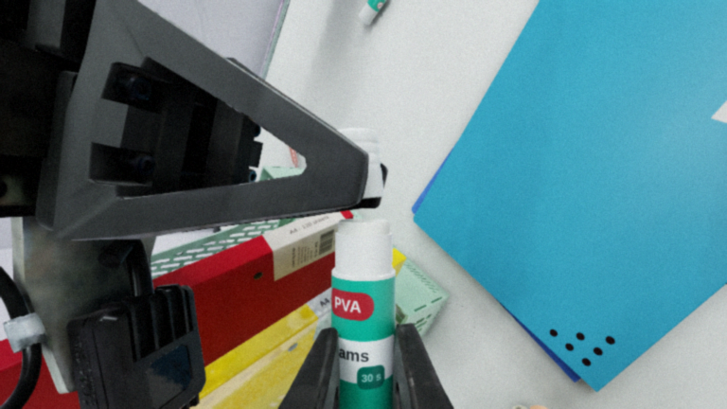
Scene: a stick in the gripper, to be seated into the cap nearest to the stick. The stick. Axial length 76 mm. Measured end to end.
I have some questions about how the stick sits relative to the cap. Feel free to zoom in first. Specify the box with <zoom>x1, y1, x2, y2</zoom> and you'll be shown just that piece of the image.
<zoom>200, 79, 530, 409</zoom>
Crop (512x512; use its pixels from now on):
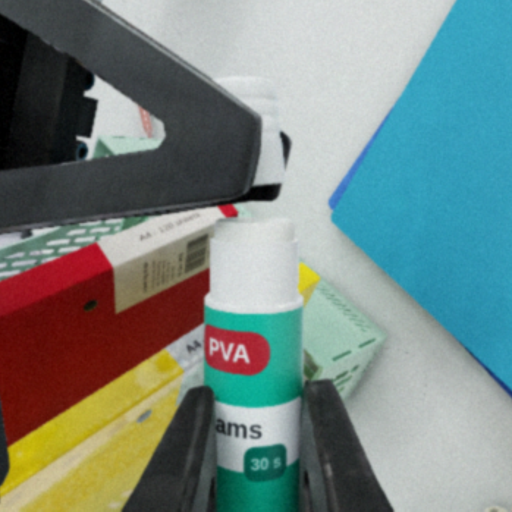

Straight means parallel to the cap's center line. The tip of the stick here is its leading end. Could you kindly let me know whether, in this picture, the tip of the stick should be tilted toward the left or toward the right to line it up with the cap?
The tip should be tilted toward the left.

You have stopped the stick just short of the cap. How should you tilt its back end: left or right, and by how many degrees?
Right, 6°

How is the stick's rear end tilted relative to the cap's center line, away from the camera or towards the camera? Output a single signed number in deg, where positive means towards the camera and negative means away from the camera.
-1

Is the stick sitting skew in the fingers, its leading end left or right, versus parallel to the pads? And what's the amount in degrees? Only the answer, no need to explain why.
0°
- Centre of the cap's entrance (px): (236, 187)
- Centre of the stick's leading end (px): (254, 218)
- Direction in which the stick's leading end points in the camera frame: [0.01, -1.00, -0.01]
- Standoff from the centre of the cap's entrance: 6 mm
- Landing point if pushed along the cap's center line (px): (251, 186)
